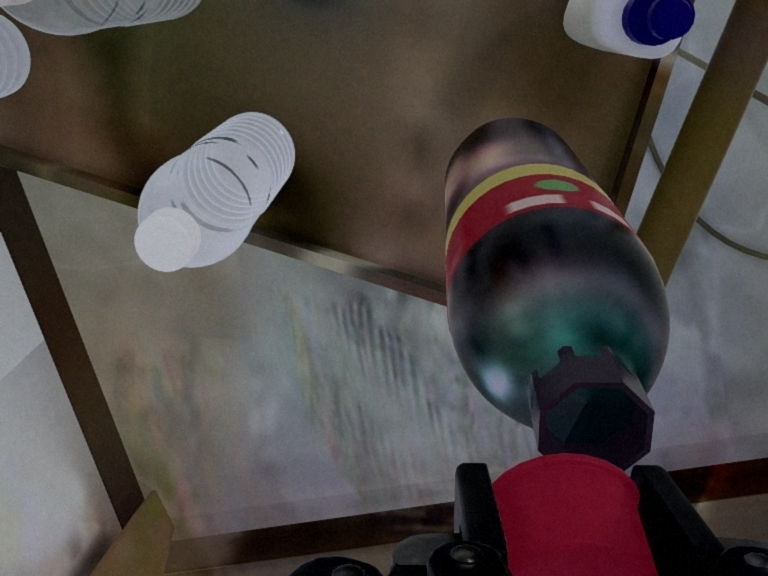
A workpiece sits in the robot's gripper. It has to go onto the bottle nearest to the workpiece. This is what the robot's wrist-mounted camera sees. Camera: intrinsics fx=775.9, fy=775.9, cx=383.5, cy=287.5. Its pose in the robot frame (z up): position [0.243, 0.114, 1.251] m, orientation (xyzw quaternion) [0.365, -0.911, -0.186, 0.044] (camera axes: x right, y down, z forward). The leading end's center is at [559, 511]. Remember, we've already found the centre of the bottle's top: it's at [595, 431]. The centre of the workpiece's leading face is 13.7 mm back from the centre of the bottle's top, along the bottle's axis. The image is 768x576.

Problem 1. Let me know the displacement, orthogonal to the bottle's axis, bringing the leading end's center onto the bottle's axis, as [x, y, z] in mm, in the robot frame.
[0.9, -13.9, 0.0]

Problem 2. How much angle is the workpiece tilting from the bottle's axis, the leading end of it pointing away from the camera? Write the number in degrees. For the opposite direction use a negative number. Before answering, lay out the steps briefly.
If it were straight, the workpiece would be seen about 39° from end-on
It's seen about 48° from end-on
Its tail end leans 48 - 39 = 9° away from the camera, so its leading end points toward the camera
Answer: -9

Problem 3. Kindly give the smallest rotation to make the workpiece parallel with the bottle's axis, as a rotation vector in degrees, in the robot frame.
[6, 7, 0]

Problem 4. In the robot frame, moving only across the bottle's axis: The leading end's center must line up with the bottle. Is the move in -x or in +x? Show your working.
Move right ≈ 11.8 mm, along [-0.47, -0.88, 0.00]
Move away from the camera ≈ -7.3 mm, along [-0.88, 0.47, 0.00]
x: 11.8 × -0.47 + -7.3 × -0.88 = 0.9 mm
Answer: +x

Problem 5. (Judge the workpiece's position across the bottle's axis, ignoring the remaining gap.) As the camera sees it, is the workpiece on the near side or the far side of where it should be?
the far side

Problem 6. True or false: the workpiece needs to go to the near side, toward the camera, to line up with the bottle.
True

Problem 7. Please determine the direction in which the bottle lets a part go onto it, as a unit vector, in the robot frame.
[0.00, 0.00, -1.00]
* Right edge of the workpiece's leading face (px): [640, 494]
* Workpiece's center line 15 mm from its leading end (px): [571, 572]
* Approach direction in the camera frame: [0.06, -0.37, 0.93]
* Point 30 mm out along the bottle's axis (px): [627, 522]
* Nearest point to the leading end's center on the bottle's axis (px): [608, 469]
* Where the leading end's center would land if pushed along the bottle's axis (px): [550, 472]
